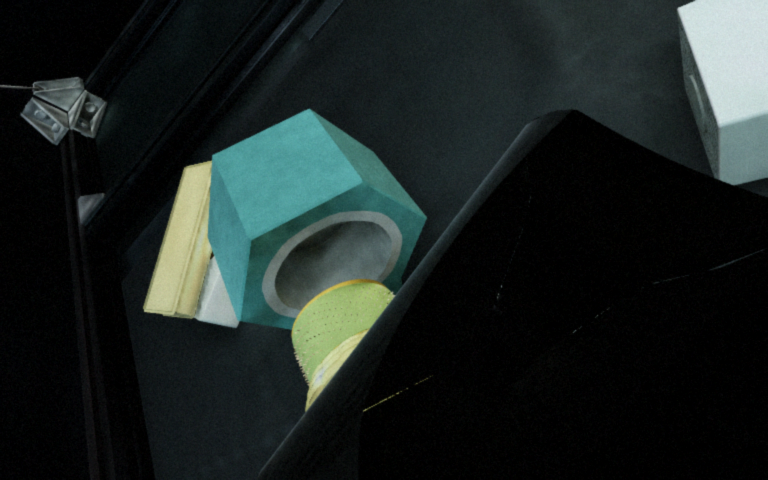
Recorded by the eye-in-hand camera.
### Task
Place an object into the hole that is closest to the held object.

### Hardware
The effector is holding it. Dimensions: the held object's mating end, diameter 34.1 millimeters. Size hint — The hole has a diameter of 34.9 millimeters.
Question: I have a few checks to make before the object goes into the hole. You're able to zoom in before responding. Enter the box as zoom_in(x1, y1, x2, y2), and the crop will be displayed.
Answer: zoom_in(120, 90, 470, 440)
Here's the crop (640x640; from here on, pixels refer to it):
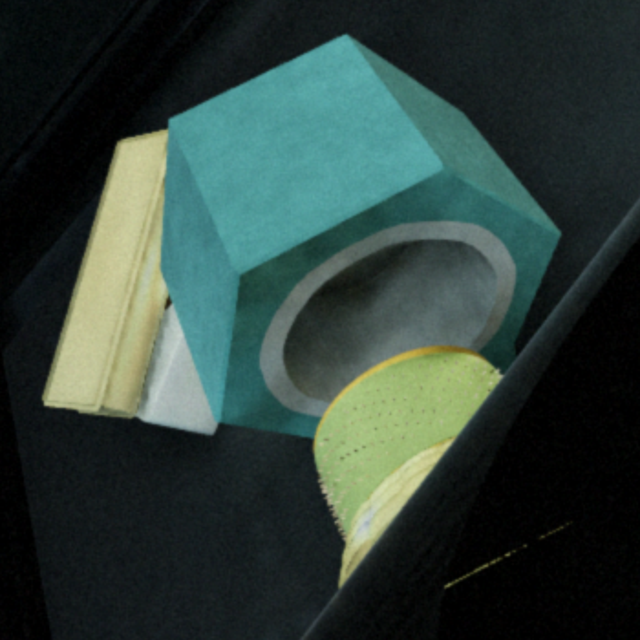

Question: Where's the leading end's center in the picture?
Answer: [407, 417]

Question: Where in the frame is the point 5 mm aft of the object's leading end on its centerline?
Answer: [423, 447]

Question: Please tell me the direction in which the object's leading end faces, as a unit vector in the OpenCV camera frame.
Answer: [-0.44, -0.61, 0.66]

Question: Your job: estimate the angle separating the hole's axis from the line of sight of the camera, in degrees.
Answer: 53°

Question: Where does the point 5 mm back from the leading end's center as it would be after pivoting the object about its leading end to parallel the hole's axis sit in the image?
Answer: [424, 448]

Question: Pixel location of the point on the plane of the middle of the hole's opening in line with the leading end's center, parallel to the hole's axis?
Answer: [344, 300]

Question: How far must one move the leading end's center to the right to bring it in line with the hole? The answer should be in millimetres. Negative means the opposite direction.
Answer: 4.6

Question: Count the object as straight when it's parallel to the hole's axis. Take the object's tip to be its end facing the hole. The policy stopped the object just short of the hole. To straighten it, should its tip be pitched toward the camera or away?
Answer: Its tip should be pitched toward the camera.

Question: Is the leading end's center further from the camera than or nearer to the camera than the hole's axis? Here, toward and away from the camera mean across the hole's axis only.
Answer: nearer

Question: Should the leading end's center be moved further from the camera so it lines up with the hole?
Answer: yes
